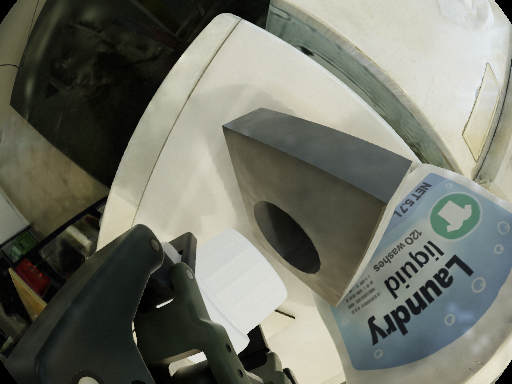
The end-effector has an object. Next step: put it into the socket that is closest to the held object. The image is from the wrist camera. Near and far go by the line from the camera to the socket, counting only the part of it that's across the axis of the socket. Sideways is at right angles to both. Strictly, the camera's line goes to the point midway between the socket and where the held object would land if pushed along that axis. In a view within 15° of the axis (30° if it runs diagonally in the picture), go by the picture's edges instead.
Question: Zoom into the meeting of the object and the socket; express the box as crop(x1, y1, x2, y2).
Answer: crop(150, 170, 340, 360)
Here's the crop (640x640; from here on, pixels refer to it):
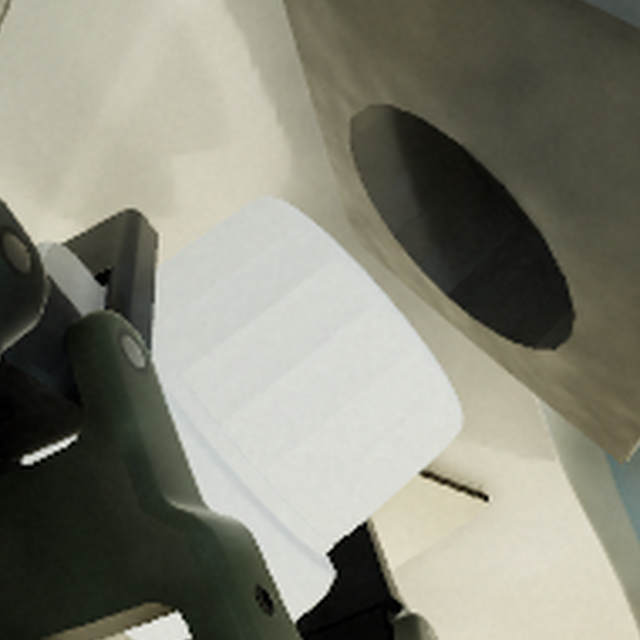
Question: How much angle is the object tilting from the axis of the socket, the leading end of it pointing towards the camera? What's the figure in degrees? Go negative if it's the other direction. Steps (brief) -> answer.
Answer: If it were straight, the object would be seen about 79° from end-on
It's seen about 79° from end-on
Its tail end leans 79 - 79 = 0°
Answer: 0
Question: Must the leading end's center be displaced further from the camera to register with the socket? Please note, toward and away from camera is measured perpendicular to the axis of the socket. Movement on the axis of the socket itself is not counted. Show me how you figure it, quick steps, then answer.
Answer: Leading end at (359, 314), socket at (452, 234)
Gap along the axis ≈ 22.6 mm
Pushed straight in, it lands at (446, 241)
Its miss has a component of 8.7 px further from the camera
Scale that way ≈ 1.82 px/mm
Offset = 8.7 / 1.82 = 4.8 mm
Answer: no
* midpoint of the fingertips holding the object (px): (213, 365)
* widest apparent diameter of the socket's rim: 312 px
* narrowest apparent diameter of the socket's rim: 117 px
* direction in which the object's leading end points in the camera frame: [0.75, -0.53, 0.38]
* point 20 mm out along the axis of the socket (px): (374, 301)
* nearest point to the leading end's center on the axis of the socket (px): (363, 310)
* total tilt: 1 deg
